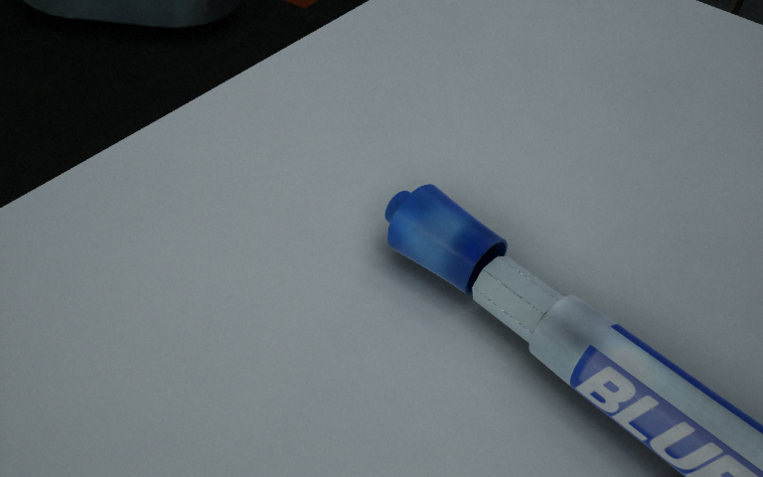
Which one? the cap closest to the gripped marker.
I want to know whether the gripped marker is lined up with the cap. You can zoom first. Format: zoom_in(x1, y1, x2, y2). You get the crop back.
zoom_in(420, 230, 630, 440)
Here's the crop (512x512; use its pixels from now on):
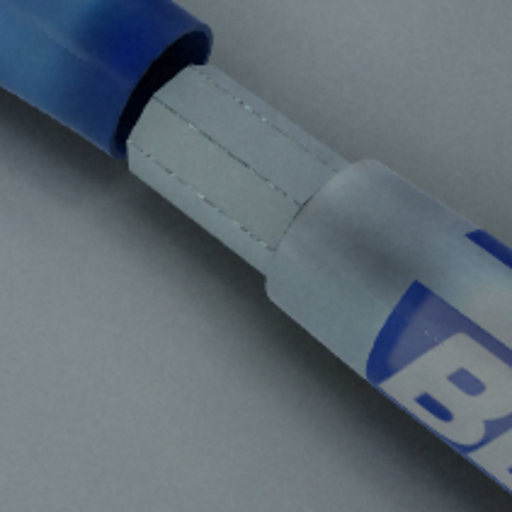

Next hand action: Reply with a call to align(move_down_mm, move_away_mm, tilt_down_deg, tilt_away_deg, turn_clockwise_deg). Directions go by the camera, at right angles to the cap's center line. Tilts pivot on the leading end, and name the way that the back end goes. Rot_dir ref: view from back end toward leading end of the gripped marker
align(-1.5, -0.4, -2, 6, 0)
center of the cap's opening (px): x=161, y=92
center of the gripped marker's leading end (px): x=171, y=117
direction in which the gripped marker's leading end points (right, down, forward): [-0.66, -0.52, 0.53]
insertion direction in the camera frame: [-0.73, -0.52, 0.45]
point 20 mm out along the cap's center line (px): x=332, y=209
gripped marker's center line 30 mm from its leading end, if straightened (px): x=434, y=299
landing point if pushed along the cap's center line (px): x=154, y=105
